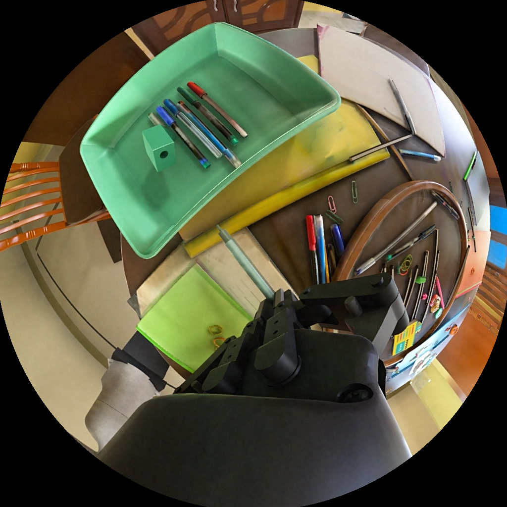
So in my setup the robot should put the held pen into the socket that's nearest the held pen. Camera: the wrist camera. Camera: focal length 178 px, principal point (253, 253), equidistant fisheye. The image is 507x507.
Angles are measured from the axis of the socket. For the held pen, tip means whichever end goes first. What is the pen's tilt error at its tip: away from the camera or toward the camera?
The tip is off by 4.0° toward the camera.

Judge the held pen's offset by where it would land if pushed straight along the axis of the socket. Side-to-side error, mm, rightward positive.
3.6 mm

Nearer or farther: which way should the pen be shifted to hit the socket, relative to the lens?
Nearer

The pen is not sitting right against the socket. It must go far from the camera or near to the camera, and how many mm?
Near to the camera, by 7.9 mm.

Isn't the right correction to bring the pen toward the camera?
Yes
